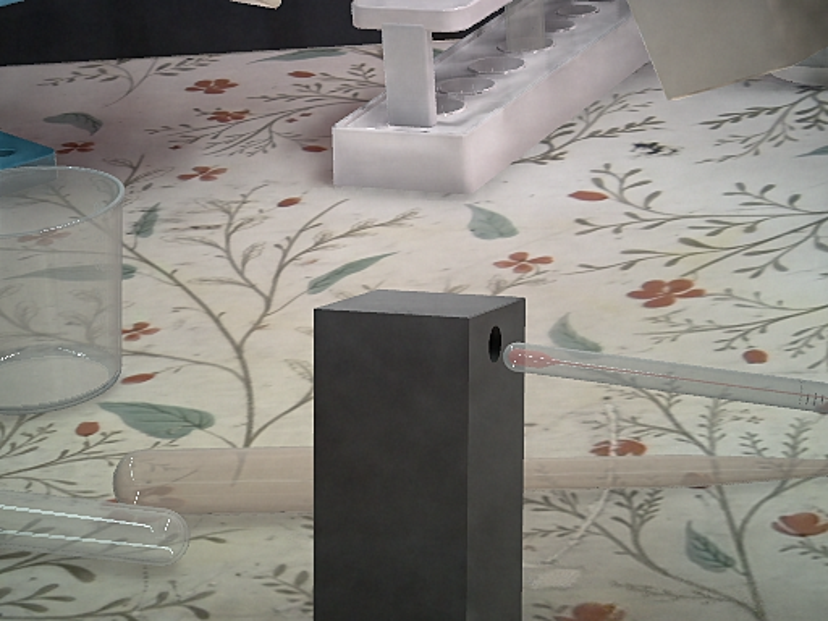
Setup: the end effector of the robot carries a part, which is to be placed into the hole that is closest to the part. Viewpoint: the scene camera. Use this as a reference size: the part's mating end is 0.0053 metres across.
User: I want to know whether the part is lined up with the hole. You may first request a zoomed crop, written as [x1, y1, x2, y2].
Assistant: [370, 220, 640, 490]
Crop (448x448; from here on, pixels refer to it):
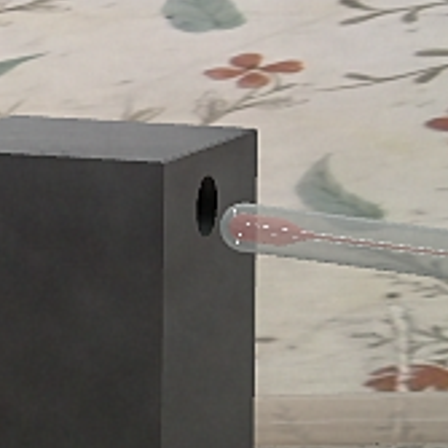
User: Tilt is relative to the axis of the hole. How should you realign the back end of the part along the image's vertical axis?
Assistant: Tilt it up
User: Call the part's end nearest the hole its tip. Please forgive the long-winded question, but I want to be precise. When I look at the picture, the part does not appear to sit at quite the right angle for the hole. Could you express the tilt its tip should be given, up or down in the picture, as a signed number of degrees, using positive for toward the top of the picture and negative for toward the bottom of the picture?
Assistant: -3.8°
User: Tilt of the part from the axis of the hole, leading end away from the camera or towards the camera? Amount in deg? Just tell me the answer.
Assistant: 2.1° towards
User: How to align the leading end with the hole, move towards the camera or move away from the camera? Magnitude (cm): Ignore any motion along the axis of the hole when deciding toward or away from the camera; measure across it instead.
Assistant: 0.47 cm away
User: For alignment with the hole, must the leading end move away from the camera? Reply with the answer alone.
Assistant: Yes
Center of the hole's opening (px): [206, 206]
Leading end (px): [221, 224]
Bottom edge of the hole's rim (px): [205, 237]
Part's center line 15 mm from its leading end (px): [354, 241]
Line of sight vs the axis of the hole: 70.6°
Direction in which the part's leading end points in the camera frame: [-0.94, -0.12, 0.32]
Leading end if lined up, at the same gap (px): [236, 208]
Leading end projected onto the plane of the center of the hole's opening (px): [191, 222]
